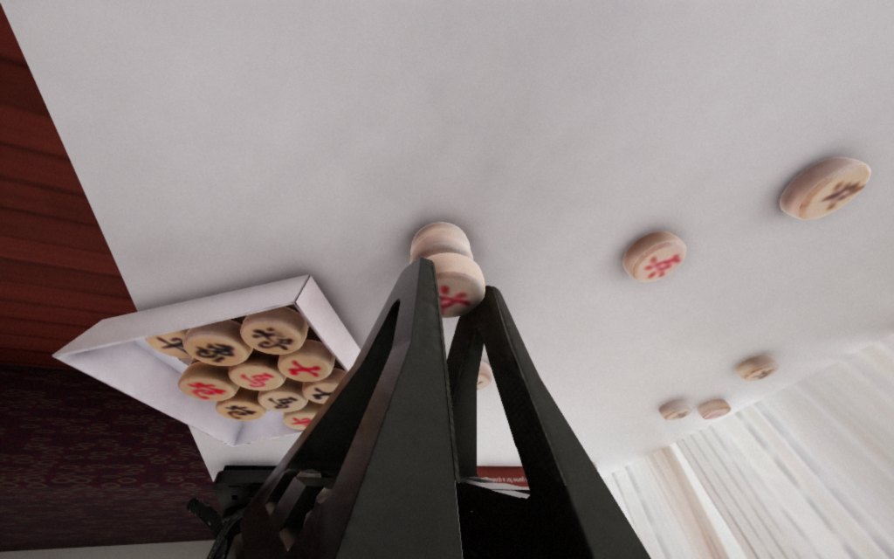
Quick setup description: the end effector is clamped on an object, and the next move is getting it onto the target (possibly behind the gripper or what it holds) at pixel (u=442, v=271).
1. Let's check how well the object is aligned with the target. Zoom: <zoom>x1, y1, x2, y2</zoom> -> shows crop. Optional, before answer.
<zoom>360, 200, 500, 340</zoom>
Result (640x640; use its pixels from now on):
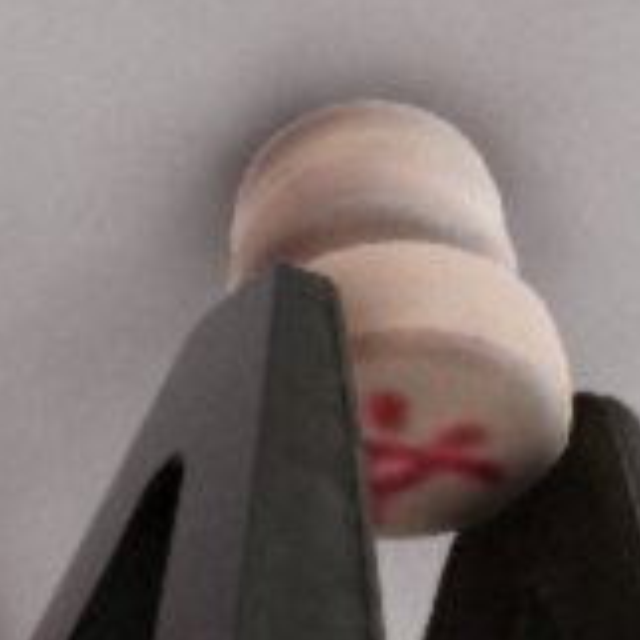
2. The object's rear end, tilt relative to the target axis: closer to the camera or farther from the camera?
Farther
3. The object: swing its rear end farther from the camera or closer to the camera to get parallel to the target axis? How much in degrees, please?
Closer, 7°
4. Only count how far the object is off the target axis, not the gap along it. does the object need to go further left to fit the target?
yes
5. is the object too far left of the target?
no
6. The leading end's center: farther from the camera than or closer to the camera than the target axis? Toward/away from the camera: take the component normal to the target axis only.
Closer
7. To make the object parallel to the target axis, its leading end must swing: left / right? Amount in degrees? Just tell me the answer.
Left, 3°
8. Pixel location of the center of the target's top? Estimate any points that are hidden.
[378, 327]
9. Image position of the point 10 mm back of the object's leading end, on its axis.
[401, 450]
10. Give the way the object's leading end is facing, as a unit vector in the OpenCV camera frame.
[-0.06, -0.74, 0.67]
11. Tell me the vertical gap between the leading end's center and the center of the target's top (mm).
11.0 mm
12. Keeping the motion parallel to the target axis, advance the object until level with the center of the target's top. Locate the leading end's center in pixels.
[381, 271]
